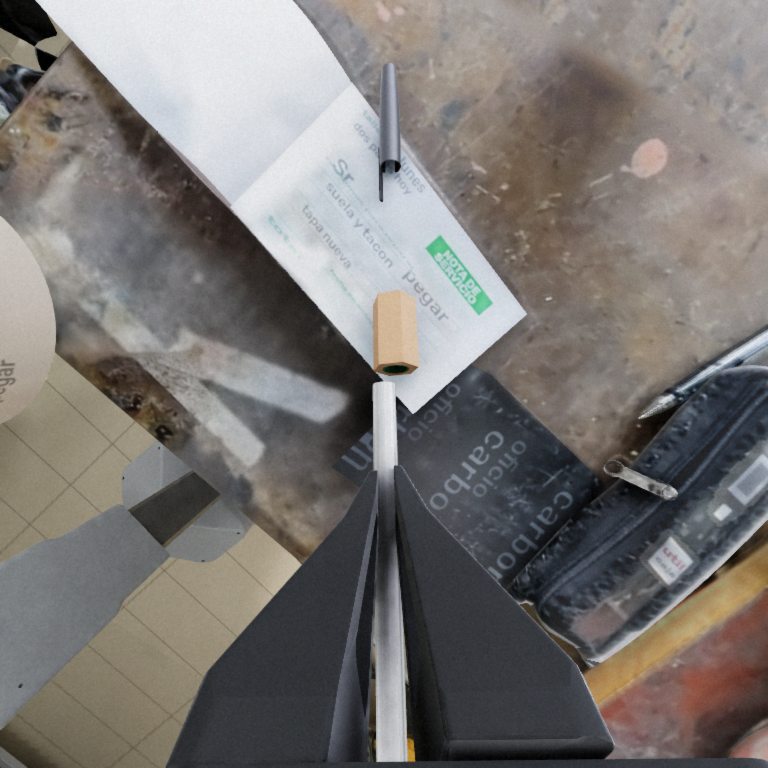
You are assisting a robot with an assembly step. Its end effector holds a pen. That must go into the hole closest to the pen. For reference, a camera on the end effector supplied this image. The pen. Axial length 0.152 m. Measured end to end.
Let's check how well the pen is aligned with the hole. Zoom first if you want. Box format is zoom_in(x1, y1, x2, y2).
zoom_in(320, 350, 460, 490)
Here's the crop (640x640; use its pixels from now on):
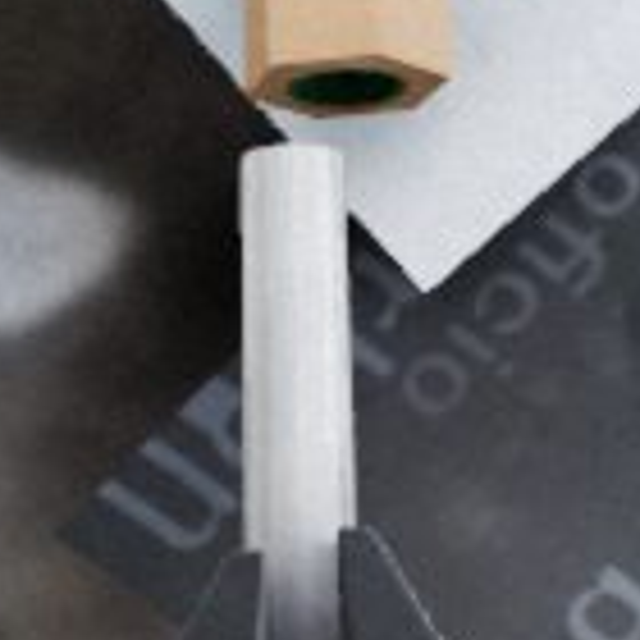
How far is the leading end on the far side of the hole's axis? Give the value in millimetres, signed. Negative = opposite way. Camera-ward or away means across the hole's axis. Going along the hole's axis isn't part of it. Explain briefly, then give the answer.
Leading end at (292, 158), hole at (346, 88)
Gap along the axis ≈ 7.8 mm
Pushed straight in, it lands at (291, 83)
Its miss has a component of 6.9 px to the near side
Scale that way ≈ 3.12 px/mm
Offset = 6.9 / 3.12 = 2.2 mm
So: -2.2
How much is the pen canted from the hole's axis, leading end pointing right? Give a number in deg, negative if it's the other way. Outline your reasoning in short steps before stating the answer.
Leading end at (292, 158)
30 mm back along its center line: (299, 471)
If it were straight, that would be at (298, 471)
The difference has a component of 0.6 px right
At about 10.83 px/mm, that's 0.6 / 10.83 = 0.1 mm
Its rear end leans asin(0.1 / 30) = 0° that way
So: 0
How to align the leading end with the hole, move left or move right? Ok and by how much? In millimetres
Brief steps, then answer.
Leading end at (292, 158), hole at (346, 88)
Gap along the axis ≈ 7.8 mm
Pushed straight in, it lands at (291, 83)
Its miss has a component of 55.4 px left
Scale that way ≈ 9.88 px/mm
Offset = 55.4 / 9.88 = 5.6 mm
So: Right, 5.6 mm
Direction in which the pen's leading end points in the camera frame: [-0.02, -0.96, 0.27]
